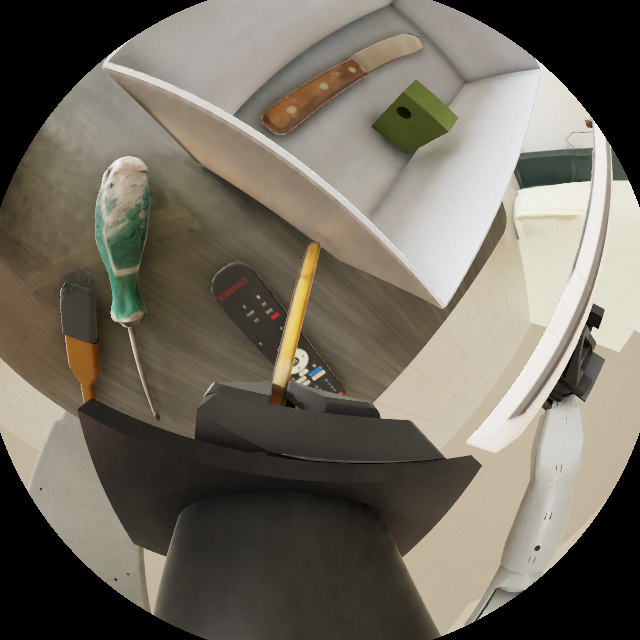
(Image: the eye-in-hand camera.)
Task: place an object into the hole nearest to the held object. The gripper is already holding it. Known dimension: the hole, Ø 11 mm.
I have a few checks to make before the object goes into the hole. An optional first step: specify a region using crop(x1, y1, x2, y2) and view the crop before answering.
crop(280, 90, 500, 310)
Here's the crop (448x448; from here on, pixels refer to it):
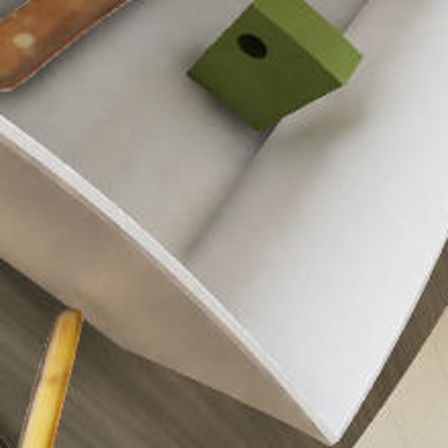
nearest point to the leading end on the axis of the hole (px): x=59, y=302
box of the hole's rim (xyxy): [237, 34, 267, 58]
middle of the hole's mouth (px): x=252, y=46
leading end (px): x=71, y=309
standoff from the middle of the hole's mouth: 112.7 mm
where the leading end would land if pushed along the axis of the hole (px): x=261, y=52
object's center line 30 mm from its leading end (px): x=43, y=414

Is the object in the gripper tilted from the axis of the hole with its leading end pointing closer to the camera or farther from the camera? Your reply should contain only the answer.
farther

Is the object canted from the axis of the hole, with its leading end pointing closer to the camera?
no
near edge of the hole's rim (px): x=258, y=38

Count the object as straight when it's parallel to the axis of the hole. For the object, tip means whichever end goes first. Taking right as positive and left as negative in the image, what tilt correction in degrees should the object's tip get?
18°

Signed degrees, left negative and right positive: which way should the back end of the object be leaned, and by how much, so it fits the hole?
-18°
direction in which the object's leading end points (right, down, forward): [0.25, -0.96, -0.11]
